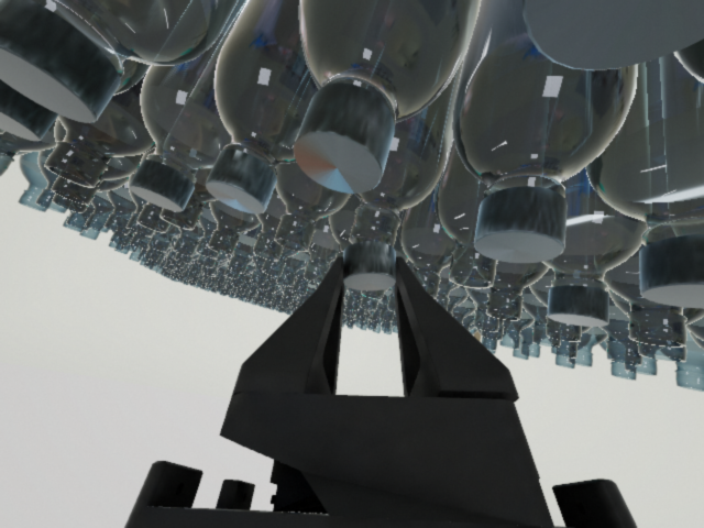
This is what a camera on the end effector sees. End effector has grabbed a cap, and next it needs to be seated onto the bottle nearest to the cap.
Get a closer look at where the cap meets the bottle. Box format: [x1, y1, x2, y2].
[320, 180, 440, 300]
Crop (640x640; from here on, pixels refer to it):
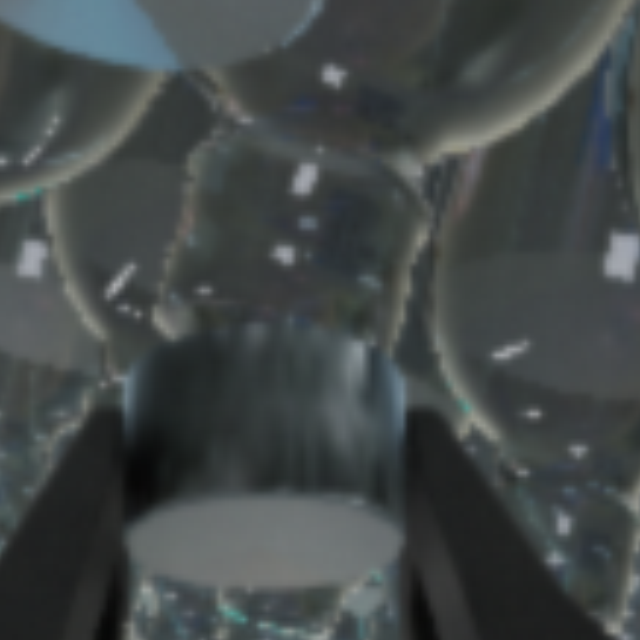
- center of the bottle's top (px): (268, 346)
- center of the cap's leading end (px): (262, 389)
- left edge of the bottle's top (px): (152, 316)
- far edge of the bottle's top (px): (258, 384)
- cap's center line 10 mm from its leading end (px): (263, 480)
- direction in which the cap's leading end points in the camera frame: [0.02, -0.92, 0.40]
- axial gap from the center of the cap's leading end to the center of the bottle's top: 5 mm
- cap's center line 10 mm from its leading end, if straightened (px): (237, 481)
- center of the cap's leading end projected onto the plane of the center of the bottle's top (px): (273, 347)
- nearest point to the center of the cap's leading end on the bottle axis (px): (257, 387)
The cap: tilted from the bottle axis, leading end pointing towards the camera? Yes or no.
no
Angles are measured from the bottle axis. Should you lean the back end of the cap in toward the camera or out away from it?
away
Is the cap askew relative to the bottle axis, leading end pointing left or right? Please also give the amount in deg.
14 degrees left
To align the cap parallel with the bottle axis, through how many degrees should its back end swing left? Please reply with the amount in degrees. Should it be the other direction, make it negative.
14
